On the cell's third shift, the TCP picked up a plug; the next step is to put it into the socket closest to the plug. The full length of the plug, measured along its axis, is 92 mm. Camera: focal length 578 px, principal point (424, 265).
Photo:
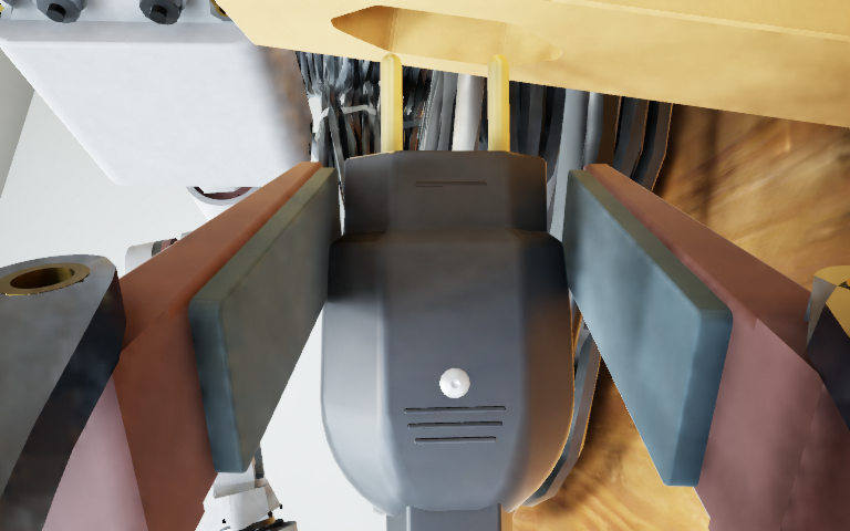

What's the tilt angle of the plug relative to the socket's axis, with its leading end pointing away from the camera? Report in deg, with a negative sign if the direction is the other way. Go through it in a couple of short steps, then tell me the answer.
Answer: If it were straight, the plug would be seen about 71° from end-on
It's seen about 70° from end-on
Its back end leans 71 - 70 = 1° toward the camera, so its leading end points away from the camera
Final answer: 1

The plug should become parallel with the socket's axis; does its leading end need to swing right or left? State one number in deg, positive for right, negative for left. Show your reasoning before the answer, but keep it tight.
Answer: Leading end at (444, 55)
50 mm back along its center line: (447, 338)
If it were straight, that would be at (402, 334)
The difference has a component of 44.9 px right
At about 5.62 px/mm, that's 44.9 / 5.62 = 8.0 mm
Its back end leans asin(8.0 / 50) = 9° that way, so its leading end points left
Final answer: 9

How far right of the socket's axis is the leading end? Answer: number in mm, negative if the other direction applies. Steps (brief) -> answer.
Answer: Leading end at (444, 55), socket at (445, 39)
Gap along the axis ≈ 3.0 mm
Pushed straight in, it lands at (447, 38)
Its miss has a component of 1.5 px right
Scale that way ≈ 5.65 px/mm
Offset = 1.5 / 5.65 = 0.3 mm
Final answer: 0.3
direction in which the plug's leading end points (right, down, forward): [-0.01, -1.00, 0.00]
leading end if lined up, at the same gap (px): (443, 56)
